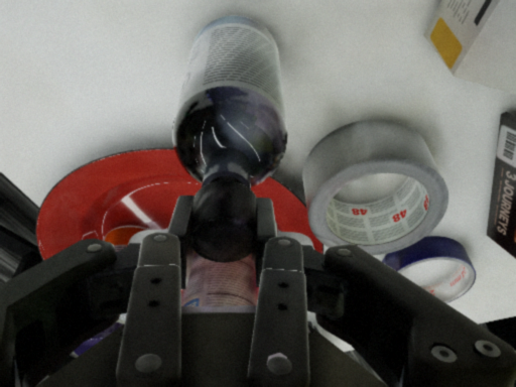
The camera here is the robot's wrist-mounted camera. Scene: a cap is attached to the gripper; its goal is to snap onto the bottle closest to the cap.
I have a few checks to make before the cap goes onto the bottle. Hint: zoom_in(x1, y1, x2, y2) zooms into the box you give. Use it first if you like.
zoom_in(140, 110, 310, 280)
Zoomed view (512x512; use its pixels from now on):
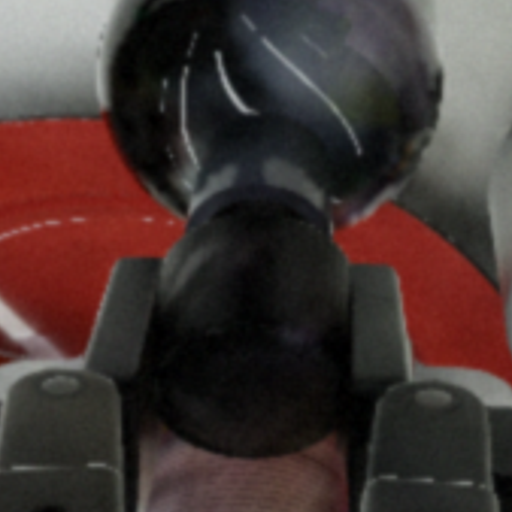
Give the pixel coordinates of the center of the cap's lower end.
[257, 285]
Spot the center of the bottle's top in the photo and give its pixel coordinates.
[259, 241]
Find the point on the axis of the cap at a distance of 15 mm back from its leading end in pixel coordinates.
[254, 364]
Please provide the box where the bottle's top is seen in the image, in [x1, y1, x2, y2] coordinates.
[184, 184, 332, 294]
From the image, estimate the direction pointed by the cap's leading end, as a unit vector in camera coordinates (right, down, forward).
[-0.03, -0.66, 0.75]
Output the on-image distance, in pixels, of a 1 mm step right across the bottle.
6.7
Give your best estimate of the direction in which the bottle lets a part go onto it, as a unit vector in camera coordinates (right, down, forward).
[-0.01, -0.68, 0.74]
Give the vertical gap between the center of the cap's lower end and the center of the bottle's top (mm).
15.9
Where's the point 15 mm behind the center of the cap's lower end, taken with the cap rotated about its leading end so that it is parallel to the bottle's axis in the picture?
[251, 365]
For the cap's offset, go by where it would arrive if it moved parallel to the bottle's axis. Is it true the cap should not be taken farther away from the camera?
No
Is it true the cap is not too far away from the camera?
Yes
